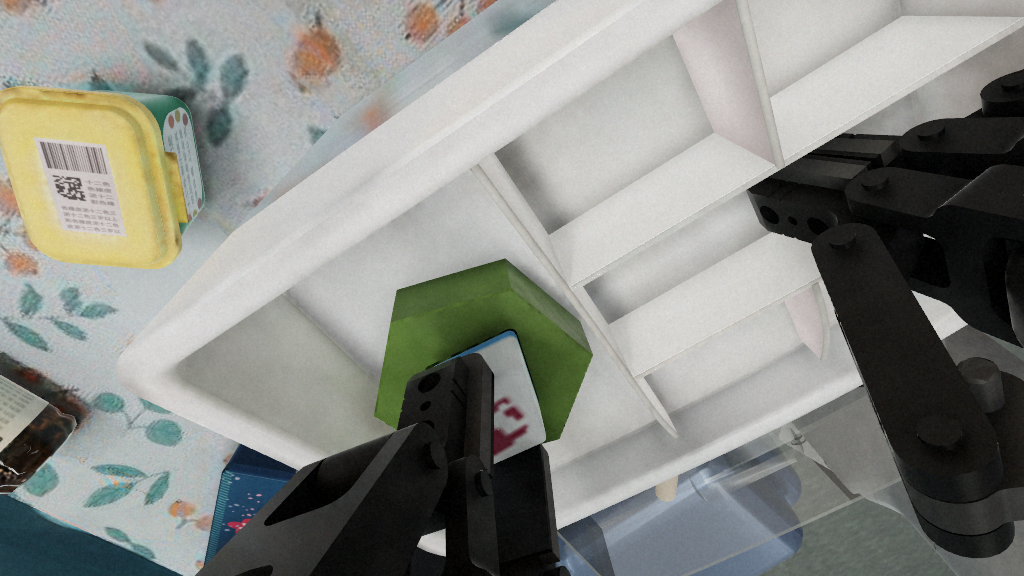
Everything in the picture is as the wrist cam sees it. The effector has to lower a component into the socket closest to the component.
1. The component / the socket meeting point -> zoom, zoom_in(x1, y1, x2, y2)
zoom_in(380, 250, 580, 450)
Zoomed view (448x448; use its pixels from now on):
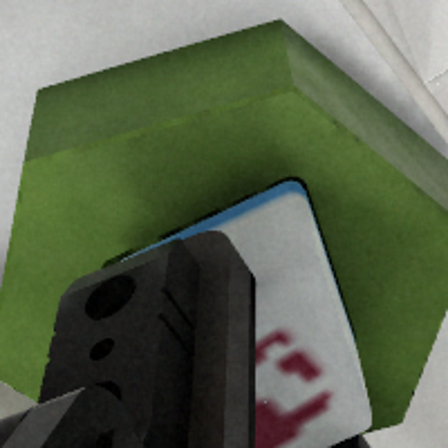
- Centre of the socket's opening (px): [229, 307]
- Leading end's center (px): [230, 302]
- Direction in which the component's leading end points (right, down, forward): [-0.11, -0.48, 0.87]
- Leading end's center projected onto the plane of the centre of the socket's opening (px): [230, 296]
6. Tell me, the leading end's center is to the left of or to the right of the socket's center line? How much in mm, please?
0 mm
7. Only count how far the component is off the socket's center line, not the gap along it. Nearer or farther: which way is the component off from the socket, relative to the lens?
Nearer
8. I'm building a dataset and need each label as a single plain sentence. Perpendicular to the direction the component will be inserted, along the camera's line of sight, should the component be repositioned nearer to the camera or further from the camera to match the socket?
It should be repositioned further from the camera.
